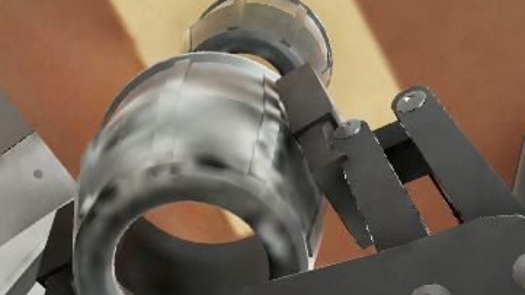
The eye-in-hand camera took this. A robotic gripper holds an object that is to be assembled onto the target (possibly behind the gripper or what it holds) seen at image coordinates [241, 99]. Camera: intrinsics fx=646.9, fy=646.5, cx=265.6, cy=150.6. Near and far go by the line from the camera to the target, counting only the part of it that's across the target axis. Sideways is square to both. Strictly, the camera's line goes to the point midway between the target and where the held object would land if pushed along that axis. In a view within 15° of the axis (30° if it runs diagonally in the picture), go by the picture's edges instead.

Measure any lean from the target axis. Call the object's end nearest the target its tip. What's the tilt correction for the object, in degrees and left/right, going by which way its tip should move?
6° right
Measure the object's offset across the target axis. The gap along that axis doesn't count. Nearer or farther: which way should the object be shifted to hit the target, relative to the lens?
Nearer
